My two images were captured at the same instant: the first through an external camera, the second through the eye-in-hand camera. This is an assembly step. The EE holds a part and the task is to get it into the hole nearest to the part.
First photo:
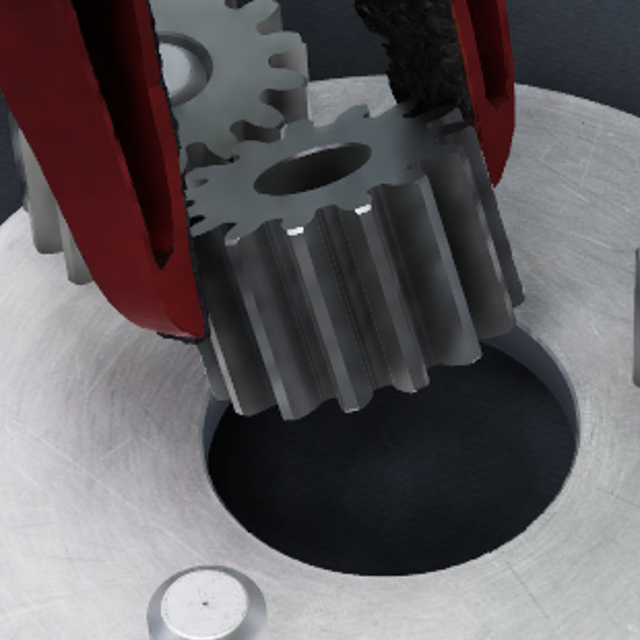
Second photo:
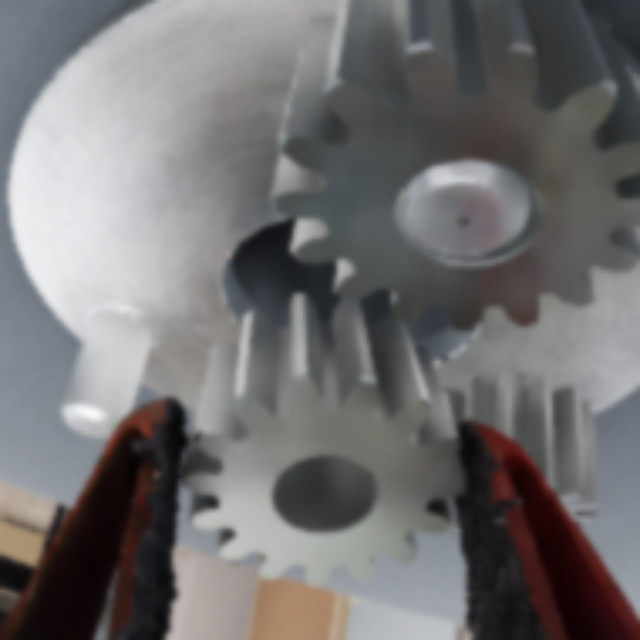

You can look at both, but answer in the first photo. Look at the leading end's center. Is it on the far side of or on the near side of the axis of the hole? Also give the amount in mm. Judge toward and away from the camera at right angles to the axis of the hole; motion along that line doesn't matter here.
3.2 mm to the near side
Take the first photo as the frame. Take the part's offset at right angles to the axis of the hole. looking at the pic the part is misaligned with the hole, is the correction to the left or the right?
to the right
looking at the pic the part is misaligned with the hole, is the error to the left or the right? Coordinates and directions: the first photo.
to the left
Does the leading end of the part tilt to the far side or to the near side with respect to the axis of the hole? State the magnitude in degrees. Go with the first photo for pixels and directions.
26 degrees to the near side
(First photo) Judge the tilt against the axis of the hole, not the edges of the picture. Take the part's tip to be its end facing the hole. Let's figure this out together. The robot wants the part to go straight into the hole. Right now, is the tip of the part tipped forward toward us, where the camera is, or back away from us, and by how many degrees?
Forward toward us, 26 degrees.
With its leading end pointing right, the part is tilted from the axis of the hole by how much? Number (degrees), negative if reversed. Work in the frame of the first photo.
13
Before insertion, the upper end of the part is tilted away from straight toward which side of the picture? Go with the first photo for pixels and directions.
Left
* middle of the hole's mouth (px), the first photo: (389, 426)
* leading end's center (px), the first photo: (368, 343)
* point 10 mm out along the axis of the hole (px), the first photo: (386, 377)
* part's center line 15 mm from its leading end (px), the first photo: (335, 240)
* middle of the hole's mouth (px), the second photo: (351, 307)
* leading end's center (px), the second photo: (319, 399)
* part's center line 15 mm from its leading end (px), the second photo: (322, 453)
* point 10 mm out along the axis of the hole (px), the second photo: (346, 350)
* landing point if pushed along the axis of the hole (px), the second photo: (332, 307)
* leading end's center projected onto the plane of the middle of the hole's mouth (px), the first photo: (374, 445)
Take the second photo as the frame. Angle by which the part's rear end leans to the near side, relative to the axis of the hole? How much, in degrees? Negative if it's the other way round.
28
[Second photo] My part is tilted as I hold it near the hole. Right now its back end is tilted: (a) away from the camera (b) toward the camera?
b
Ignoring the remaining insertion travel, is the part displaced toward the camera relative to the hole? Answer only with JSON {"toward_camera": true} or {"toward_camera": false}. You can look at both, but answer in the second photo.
{"toward_camera": false}
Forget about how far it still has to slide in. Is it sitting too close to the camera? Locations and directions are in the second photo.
No
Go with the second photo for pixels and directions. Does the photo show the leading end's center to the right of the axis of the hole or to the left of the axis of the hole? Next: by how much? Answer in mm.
3.7 mm left
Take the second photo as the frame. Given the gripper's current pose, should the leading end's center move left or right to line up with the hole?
right
